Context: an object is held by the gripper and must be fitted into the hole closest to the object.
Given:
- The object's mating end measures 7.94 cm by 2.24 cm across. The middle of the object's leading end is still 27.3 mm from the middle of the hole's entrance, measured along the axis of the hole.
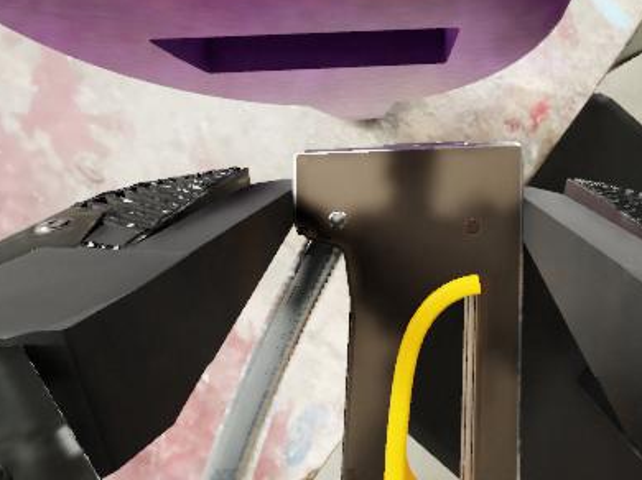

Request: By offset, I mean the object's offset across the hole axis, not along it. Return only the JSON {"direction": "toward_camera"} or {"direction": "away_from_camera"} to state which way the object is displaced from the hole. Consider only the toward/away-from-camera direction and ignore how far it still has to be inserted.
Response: {"direction": "away_from_camera"}
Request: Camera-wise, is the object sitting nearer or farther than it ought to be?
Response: farther
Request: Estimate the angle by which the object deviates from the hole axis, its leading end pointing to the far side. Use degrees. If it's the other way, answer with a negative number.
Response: 1.2
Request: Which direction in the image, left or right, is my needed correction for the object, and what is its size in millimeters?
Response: Left, 29 mm
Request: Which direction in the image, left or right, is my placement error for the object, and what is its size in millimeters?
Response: Right, 29 mm
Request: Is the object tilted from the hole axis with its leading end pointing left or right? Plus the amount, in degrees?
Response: 1.0° right
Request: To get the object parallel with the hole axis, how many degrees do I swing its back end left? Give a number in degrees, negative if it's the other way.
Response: -1.0
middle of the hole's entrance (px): [317, 53]
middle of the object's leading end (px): [408, 145]
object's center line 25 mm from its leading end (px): [410, 212]
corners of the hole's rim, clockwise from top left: [143, 39], [460, 27], [446, 63], [206, 73]
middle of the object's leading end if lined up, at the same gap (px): [321, 142]
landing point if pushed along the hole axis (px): [404, 72]
